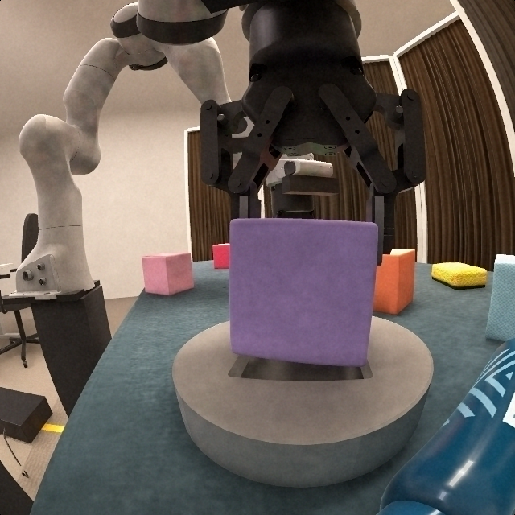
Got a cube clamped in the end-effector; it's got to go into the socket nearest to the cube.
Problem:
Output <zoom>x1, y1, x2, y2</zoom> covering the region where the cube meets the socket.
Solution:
<zoom>180, 180, 500, 500</zoom>
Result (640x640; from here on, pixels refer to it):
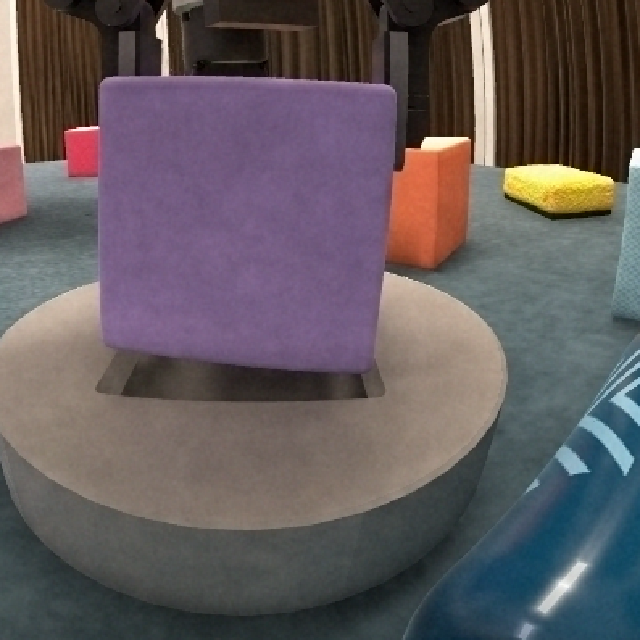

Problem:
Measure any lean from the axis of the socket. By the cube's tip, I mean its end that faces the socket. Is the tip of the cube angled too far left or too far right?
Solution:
Too far left

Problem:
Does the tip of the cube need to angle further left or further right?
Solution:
Further right

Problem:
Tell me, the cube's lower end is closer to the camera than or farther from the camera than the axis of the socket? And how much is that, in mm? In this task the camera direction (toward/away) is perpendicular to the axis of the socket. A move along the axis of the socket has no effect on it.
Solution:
Farther, 7.2 mm

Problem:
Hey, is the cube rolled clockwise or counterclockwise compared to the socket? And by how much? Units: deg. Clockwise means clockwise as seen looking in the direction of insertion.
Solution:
Clockwise, 4°

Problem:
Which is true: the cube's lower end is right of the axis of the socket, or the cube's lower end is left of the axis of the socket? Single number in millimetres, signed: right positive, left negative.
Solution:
0.7

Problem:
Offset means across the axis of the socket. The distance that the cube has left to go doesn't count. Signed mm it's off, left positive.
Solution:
-0.7 mm

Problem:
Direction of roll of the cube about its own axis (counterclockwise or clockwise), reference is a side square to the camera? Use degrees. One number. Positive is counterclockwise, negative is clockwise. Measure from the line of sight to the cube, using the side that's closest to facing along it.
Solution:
-5

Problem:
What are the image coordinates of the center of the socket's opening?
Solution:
(246, 335)

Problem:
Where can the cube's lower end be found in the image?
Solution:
(248, 313)

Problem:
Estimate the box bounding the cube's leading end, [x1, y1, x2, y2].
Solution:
[100, 269, 371, 377]

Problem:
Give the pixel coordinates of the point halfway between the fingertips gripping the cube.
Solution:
(261, 161)

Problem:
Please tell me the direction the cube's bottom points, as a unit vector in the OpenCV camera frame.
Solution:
[-0.01, 0.99, 0.10]

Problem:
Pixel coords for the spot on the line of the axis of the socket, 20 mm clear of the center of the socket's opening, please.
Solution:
(245, 273)

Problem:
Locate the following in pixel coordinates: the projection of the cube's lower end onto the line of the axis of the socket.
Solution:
(246, 323)

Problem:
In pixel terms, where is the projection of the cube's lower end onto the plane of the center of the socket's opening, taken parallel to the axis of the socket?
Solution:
(248, 324)

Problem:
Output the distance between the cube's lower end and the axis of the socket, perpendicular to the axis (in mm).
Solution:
7.2 mm
